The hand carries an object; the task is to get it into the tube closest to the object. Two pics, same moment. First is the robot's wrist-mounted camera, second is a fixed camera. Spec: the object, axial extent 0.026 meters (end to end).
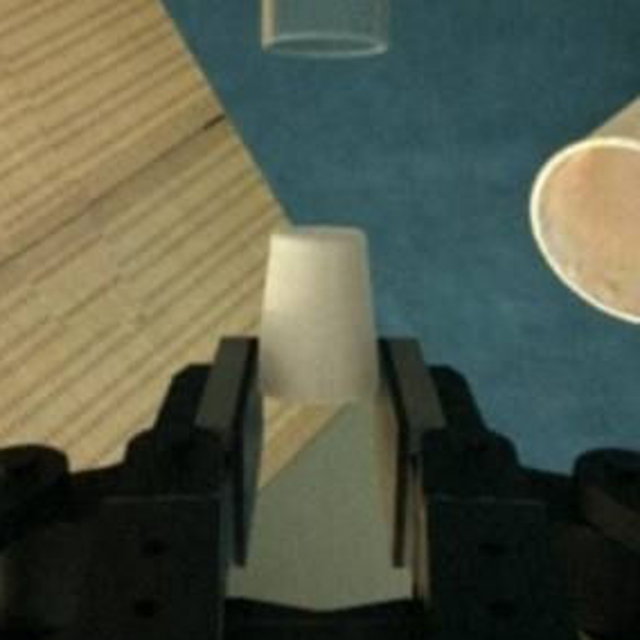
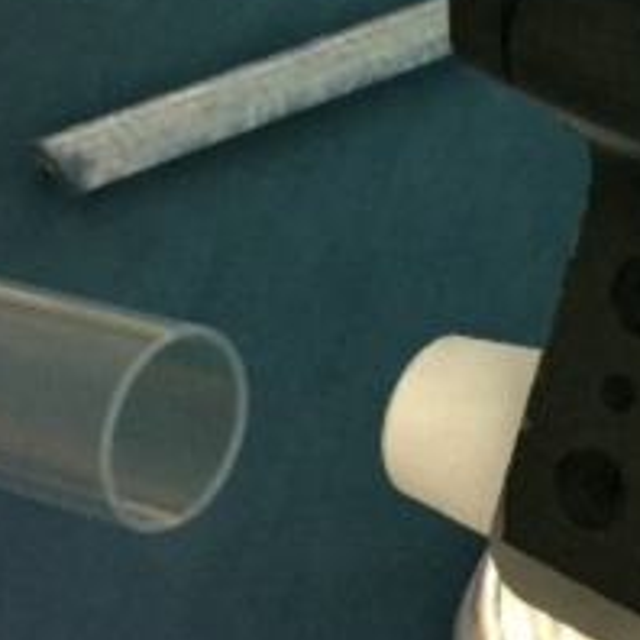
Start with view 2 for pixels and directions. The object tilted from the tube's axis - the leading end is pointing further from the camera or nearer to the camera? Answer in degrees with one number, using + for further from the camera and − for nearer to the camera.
-1.6
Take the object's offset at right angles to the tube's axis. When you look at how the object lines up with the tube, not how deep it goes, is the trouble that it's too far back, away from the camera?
No
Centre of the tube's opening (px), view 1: (325, 49)
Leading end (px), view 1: (319, 230)
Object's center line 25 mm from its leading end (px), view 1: (317, 380)
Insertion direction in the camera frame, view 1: [0.01, -0.99, -0.12]
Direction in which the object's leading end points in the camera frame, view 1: [0.01, -0.98, -0.19]
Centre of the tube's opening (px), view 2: (181, 429)
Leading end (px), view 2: (428, 412)
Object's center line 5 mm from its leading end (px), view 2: (472, 427)
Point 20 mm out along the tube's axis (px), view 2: (340, 472)
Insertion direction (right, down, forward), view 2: [-0.89, -0.13, 0.44]
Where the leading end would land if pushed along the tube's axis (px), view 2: (183, 351)
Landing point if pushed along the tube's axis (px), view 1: (321, 40)
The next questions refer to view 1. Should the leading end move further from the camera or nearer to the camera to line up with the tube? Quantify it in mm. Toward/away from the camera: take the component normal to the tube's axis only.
Further, 8.2 mm
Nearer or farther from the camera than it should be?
nearer
